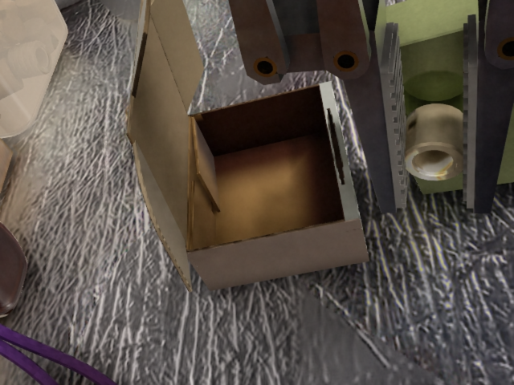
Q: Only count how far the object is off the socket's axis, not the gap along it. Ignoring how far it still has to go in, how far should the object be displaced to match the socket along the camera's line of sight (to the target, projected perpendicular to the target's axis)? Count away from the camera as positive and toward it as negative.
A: -6 mm
